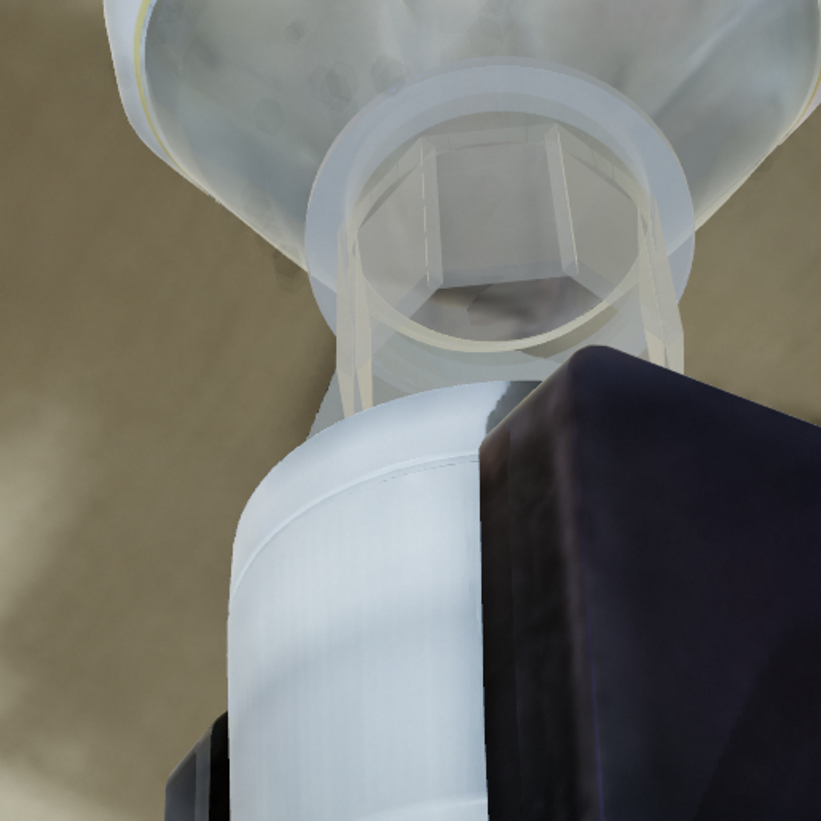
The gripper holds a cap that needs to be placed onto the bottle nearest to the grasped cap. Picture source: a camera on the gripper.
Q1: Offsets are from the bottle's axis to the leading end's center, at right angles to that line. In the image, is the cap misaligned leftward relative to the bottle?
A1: Yes
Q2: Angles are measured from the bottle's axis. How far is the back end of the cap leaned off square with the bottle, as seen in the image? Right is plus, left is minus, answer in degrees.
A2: -2°
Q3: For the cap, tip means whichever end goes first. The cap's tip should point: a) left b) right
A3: a
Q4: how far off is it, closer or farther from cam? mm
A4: closer, 15.6 mm
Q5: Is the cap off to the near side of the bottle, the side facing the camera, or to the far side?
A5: near
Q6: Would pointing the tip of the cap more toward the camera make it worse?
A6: Yes
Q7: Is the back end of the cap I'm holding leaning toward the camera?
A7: No.
